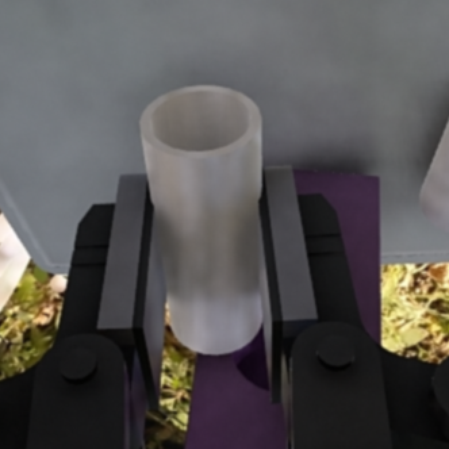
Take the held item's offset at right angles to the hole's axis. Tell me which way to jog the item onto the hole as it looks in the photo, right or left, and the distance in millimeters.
Right, 14 millimeters

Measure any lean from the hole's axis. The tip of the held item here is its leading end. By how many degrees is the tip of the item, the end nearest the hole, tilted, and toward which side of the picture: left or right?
3.3° to the right

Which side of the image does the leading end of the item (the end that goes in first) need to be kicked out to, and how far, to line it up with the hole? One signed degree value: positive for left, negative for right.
3.3°

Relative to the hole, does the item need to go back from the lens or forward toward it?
Forward toward the lens, 2 mm.

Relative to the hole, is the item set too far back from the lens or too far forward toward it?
Too far back from the lens, 2 mm.

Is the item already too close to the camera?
No

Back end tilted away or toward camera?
away

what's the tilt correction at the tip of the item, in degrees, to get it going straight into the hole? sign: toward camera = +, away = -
-13.3°
